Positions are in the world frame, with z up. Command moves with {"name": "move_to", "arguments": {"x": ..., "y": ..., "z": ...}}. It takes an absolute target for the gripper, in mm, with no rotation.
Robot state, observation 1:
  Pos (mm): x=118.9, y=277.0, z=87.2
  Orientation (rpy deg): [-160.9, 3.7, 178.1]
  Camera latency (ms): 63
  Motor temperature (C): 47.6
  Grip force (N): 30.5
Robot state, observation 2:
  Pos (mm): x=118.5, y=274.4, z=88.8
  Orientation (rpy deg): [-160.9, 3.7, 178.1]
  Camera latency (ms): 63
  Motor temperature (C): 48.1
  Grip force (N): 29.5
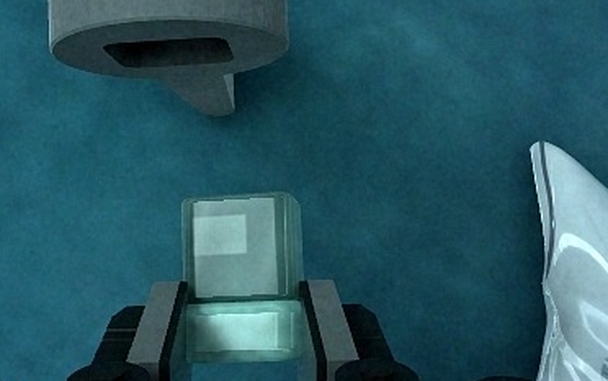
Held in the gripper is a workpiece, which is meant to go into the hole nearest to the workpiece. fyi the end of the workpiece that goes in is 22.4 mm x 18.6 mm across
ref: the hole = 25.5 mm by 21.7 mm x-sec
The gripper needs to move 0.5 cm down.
{"name": "move_to", "arguments": {"x": 118.5, "y": 274.4, "z": 83.8}}

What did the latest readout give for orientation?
[-160.9, 3.7, 178.1]
